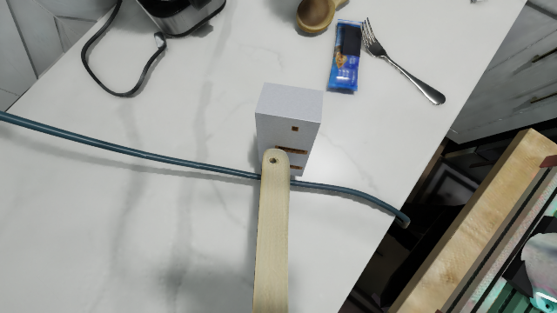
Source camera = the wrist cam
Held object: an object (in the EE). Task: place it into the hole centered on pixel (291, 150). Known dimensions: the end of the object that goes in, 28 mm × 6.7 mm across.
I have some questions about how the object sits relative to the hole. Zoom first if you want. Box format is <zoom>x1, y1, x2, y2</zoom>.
<zoom>220, 120, 330, 230</zoom>
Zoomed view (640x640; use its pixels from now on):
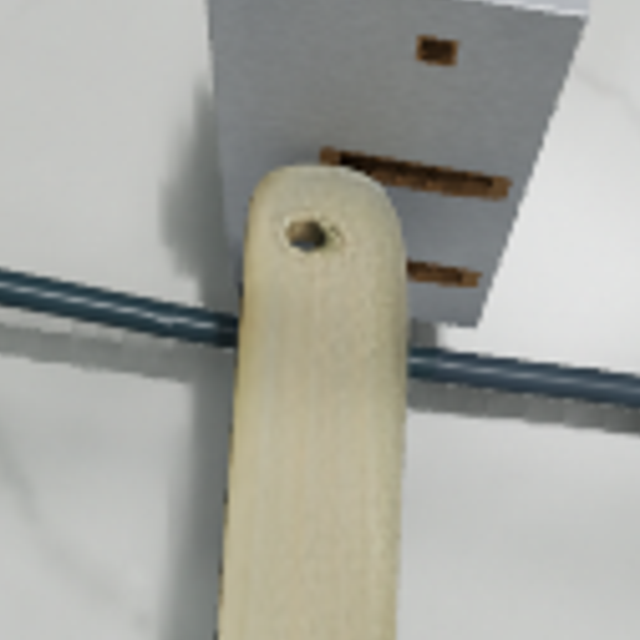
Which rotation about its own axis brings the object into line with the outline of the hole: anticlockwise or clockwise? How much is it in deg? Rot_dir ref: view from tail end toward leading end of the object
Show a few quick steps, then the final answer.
Across its leading end, its midline runs from x=284, y=170 to x=362, y=177
Matched to the hole, that would run from x=284, y=172 to x=363, y=175
So it's rolled about 5° clockwise
So: anticlockwise, 5°
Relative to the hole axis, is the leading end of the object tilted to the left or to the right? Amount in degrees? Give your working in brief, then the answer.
Leading end at x=323, y=174
50 mm back along its center line: x=320, y=403
If it were straight, that would be at x=269, y=425
The difference has a component of 48.0 px to the right
At about 6.3 px/mm, that's 48.0 / 6.3 = 7.6 mm
Its tail end leans asin(7.6 / 50) = 9° that way, so its leading end points to the left
So: left, 9°
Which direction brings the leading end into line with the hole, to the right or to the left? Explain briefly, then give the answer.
Leading end at x=323, y=174, hole at x=413, y=176
Gap along the axis ≈ 2.1 mm
Pushed straight in, it lands at x=325, y=164
Its miss has a component of 87.9 px to the left
Scale that way ≈ 5.38 px/mm
Offset = 87.9 / 5.38 = 16.3 mm
So: right
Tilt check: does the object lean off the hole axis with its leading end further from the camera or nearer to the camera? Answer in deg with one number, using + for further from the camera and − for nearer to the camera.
11
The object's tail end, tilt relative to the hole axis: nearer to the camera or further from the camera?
nearer
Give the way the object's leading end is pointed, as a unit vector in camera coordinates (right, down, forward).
[0.00, -0.74, 0.67]
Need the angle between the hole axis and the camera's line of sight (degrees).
56°
